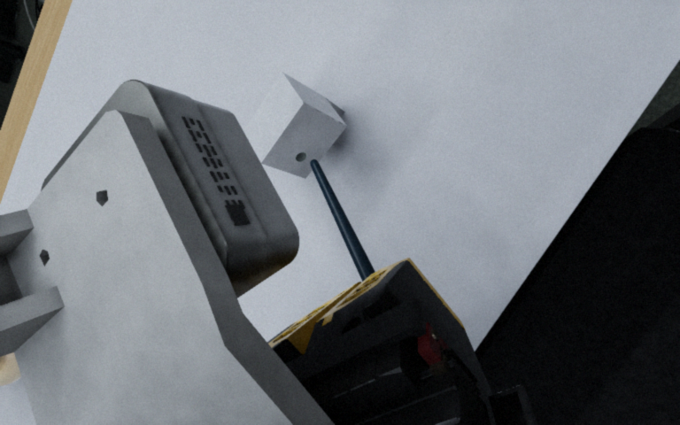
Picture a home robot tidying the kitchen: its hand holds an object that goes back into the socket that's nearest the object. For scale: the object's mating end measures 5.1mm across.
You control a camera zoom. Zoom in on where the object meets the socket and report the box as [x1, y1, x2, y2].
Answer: [260, 110, 360, 210]
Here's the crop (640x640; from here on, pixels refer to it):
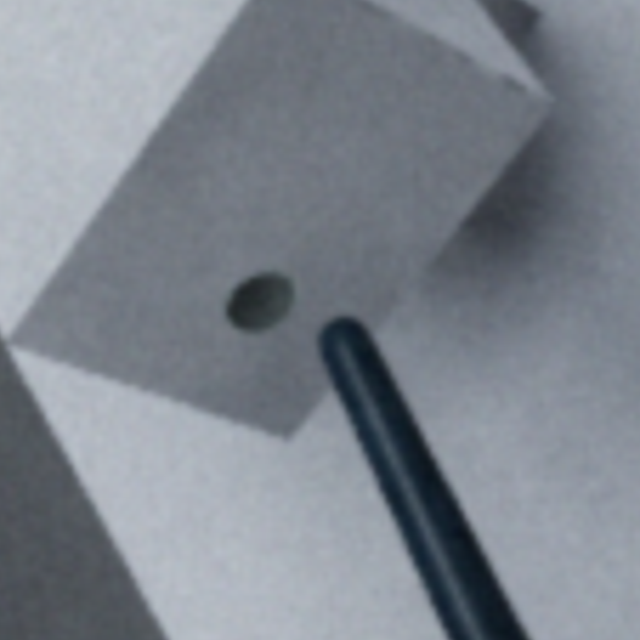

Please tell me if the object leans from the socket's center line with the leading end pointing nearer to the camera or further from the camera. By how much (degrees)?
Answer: Nearer, 14°

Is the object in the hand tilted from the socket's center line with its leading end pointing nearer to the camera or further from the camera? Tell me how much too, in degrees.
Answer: Nearer, 14°

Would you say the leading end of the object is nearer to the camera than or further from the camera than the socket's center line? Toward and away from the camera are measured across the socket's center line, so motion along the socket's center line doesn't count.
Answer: Nearer

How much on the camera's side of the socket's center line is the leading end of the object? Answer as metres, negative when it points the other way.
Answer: +0.0026

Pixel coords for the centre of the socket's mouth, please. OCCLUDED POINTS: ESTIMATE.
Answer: [261, 302]

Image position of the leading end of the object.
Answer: [335, 324]

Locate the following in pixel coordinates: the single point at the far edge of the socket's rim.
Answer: [274, 325]

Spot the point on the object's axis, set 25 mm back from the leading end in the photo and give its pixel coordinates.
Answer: [457, 574]

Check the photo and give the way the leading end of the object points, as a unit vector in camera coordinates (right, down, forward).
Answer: [-0.41, -0.84, 0.36]

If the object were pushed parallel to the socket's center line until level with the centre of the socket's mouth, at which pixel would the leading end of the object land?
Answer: [293, 256]

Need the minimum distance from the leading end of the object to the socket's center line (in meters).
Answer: 0.0051 m
